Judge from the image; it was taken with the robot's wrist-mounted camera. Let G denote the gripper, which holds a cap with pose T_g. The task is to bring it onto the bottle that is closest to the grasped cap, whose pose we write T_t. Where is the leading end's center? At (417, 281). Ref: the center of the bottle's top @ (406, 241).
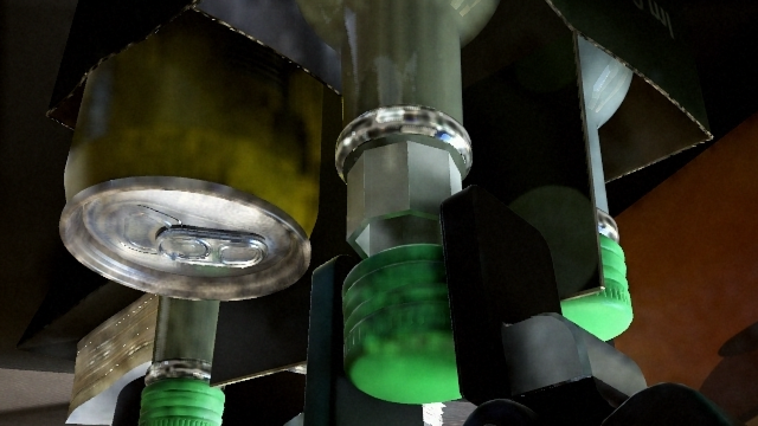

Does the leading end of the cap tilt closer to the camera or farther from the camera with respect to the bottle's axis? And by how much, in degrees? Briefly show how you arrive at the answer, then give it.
Leading end at (417, 281)
10 mm back along its center line: (421, 333)
If it were straight, that would be at (419, 336)
The difference has a component of 2.6 px closer to the camera
At about 2.38 px/mm, that's 2.6 / 2.38 = 1.1 mm
Its tail end leans asin(1.1 / 10) = 6° that way, so its leading end points farther from the camera
=> farther, 6°
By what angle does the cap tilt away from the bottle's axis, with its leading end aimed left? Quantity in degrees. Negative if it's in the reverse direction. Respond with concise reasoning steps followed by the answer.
Leading end at (417, 281)
10 mm back along its center line: (421, 333)
If it were straight, that would be at (419, 336)
The difference has a component of 1.2 px right
At about 6.13 px/mm, that's 1.2 / 6.13 = 0.2 mm
Its tail end leans asin(0.2 / 10) = 1° that way, so its leading end points left
=> 1
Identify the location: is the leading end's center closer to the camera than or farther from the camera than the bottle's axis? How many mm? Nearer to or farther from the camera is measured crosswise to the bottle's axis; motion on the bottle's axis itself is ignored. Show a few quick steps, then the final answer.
Leading end at (417, 281), bottle at (406, 241)
Gap along the axis ≈ 7.2 mm
Pushed straight on, it lands at (416, 245)
Its miss has a component of 4.2 px farther from the camera
Scale that way ≈ 2.8 px/mm
Offset = 4.2 / 2.8 = 1.5 mm
=> farther, 1.5 mm
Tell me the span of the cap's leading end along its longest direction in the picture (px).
150 px
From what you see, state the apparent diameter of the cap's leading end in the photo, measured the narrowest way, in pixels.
81 px
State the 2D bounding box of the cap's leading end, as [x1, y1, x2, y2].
[343, 238, 492, 319]
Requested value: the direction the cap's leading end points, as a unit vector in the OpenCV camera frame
[-0.02, -0.79, 0.61]
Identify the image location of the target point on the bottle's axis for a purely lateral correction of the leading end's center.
(408, 278)
